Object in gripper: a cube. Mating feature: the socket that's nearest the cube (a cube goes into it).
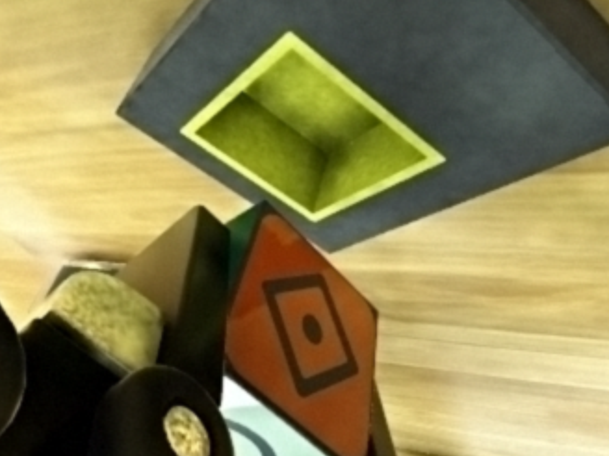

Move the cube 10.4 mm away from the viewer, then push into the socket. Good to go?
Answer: Not yet. That move goes the wrong way. Tilt the cube's rear end 16 degrees away from the viewer, pivoting on its leading end. Turn it 6 degrees anticlockwise, as seen from its rear end. Shift the cube 10.4 mm toward the viewer. Then push it straight in.

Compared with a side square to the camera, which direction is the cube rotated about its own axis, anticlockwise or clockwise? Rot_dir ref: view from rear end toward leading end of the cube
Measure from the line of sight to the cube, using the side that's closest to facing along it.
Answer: Clockwise

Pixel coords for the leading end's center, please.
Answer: (261, 288)

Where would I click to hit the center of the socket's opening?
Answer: (304, 144)

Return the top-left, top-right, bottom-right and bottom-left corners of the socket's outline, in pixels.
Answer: (193, 132), (291, 47), (428, 157), (313, 213)

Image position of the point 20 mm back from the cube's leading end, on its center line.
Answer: (231, 389)

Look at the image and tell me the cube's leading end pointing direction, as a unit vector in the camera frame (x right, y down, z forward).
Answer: [0.21, -0.58, 0.79]

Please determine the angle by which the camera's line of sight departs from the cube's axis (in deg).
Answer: 49 degrees

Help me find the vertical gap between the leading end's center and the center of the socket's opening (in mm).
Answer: 25.7 mm

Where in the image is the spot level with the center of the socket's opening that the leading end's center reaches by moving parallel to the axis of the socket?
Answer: (295, 176)
